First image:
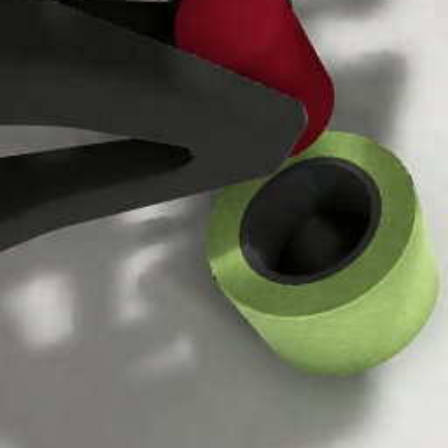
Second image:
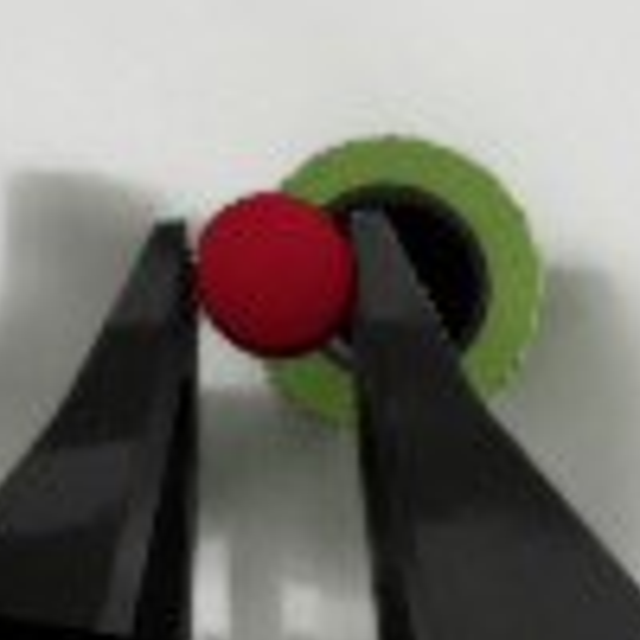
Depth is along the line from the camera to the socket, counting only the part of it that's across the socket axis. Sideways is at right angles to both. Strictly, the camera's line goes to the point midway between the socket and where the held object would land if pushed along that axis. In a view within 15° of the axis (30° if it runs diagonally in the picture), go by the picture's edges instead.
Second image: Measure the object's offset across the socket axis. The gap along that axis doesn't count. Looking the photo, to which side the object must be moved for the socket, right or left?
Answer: Right
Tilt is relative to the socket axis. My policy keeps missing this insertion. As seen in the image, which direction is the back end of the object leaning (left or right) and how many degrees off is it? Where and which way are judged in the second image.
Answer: Right, 14 degrees
